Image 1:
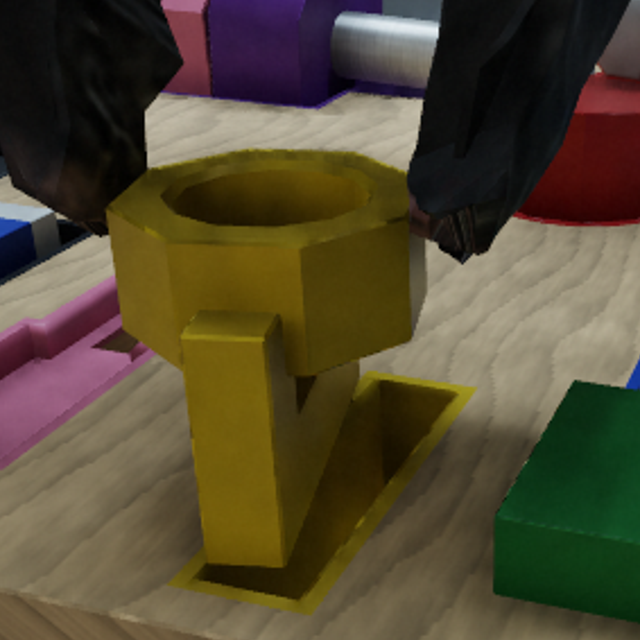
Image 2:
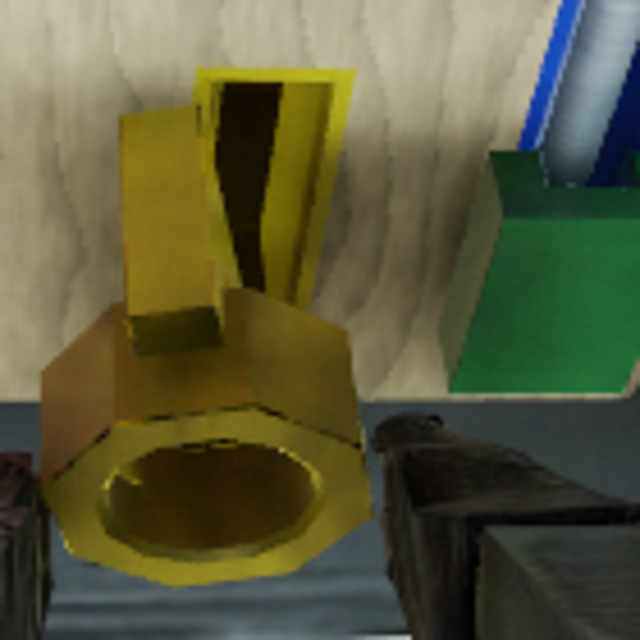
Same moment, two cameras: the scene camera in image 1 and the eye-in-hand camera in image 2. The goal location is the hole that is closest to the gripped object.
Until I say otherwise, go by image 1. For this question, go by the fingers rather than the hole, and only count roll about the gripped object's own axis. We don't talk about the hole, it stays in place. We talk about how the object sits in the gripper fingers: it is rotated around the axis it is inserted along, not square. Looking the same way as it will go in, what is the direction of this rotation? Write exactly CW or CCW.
CCW
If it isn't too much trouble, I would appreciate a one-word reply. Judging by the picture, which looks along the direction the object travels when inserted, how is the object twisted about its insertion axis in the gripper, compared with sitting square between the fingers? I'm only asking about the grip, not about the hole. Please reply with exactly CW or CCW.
CCW
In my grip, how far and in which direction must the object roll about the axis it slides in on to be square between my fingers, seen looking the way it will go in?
8° clockwise
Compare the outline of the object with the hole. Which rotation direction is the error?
Counterclockwise
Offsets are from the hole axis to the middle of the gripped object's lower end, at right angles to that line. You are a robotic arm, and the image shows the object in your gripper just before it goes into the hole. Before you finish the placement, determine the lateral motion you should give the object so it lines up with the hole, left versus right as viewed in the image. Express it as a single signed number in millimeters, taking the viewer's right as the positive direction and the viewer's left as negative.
+5 mm
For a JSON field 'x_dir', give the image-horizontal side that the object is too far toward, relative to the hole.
left
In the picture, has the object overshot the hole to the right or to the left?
It has overshot to the left.
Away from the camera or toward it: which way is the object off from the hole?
away
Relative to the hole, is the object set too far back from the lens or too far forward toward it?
Too far back from the lens, 2 mm.
